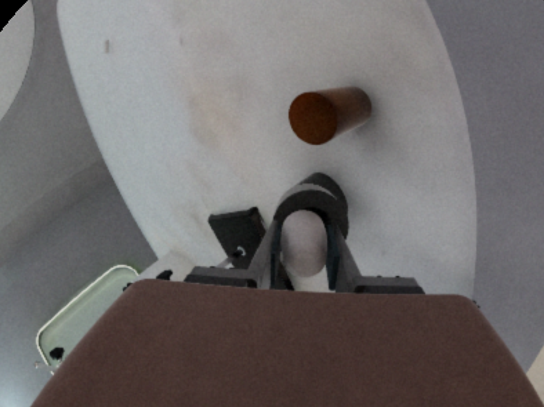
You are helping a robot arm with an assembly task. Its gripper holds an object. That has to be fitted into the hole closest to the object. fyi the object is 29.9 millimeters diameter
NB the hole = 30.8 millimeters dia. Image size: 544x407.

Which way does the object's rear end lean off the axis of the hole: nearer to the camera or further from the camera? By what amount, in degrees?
Further, 7°

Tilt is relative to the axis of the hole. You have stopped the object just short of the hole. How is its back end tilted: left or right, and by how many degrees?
Left, 3°

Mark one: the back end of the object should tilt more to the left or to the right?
right

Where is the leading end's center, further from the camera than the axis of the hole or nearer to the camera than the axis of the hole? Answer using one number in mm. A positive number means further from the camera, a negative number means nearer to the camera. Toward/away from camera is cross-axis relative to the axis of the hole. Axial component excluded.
-1

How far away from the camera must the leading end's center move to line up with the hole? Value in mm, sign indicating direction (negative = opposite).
1

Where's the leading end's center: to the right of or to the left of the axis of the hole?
Left

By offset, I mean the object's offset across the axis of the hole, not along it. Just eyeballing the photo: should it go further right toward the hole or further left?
It should go further right.
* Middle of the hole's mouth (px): x=310, y=228
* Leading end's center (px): x=303, y=229
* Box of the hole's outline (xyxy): [289, 207, 332, 248]
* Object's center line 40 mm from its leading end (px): x=304, y=259
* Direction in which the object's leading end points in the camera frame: [0.04, -0.49, 0.87]

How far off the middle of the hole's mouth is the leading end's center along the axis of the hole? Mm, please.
Hard to tell at this size: probably 0 to 14 mm. A closer look would settle it.
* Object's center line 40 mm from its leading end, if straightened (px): x=306, y=251
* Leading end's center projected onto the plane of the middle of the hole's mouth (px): x=303, y=227
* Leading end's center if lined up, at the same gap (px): x=311, y=230
